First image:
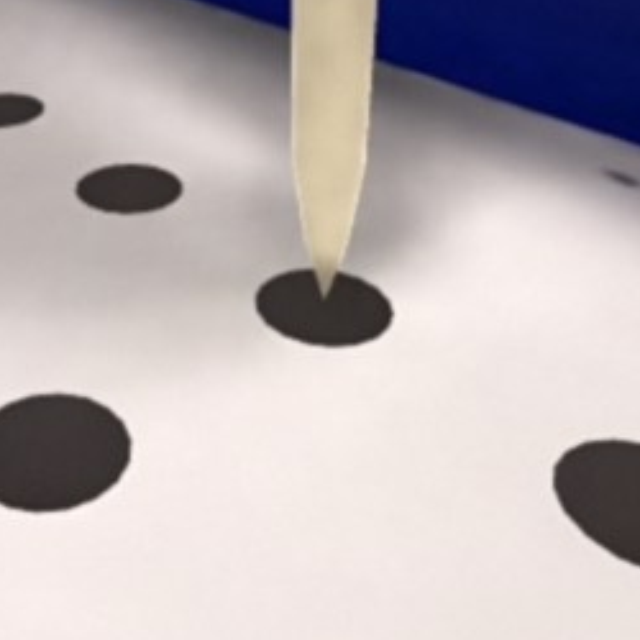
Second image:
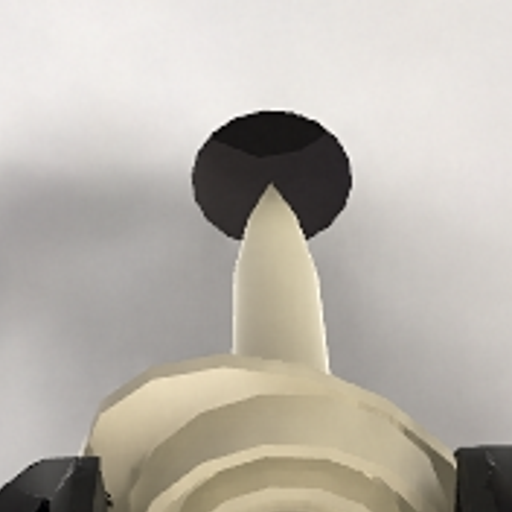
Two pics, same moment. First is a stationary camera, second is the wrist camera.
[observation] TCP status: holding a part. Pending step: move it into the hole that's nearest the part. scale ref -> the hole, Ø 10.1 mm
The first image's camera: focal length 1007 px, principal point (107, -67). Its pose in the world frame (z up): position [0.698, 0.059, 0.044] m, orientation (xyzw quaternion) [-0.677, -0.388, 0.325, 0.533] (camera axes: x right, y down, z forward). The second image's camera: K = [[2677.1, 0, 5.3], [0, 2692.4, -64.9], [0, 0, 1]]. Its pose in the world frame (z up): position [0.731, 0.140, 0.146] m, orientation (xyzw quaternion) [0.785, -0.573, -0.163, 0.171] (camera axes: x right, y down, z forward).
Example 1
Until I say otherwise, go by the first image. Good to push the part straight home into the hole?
Yes. It's lined up and straight, so push it straight in.
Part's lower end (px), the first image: (324, 300)
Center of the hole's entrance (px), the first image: (323, 305)
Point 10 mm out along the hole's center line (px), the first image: (325, 183)
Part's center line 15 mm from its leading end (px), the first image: (330, 114)
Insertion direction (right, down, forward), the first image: [0.03, 0.98, 0.22]
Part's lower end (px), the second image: (270, 182)
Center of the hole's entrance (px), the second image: (271, 179)
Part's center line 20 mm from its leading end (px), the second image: (279, 368)
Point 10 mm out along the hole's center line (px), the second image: (276, 268)
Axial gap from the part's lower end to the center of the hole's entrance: 0.4 mm
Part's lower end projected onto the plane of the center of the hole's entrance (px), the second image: (270, 178)
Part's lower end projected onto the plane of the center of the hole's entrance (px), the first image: (324, 305)
